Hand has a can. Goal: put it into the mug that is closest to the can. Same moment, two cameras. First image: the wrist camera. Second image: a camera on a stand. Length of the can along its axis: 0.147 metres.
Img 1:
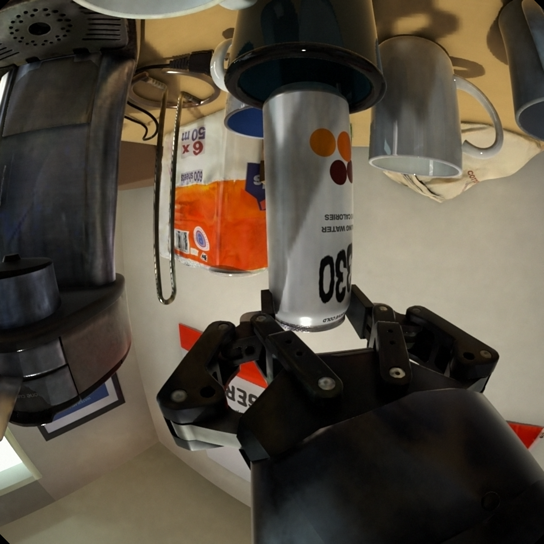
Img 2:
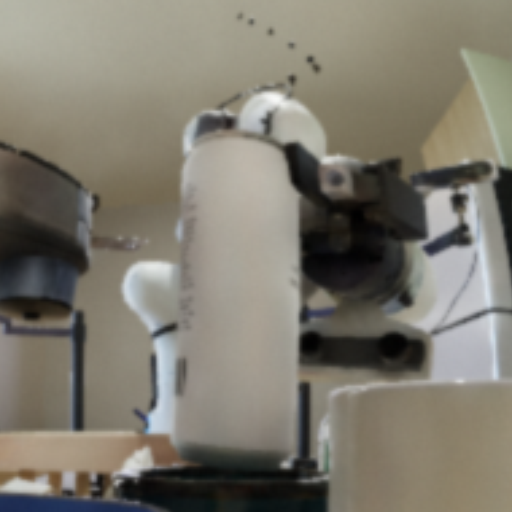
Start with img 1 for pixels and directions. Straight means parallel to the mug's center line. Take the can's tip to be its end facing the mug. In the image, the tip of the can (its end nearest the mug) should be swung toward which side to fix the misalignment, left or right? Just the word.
right
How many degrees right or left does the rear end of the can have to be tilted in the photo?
6° left.
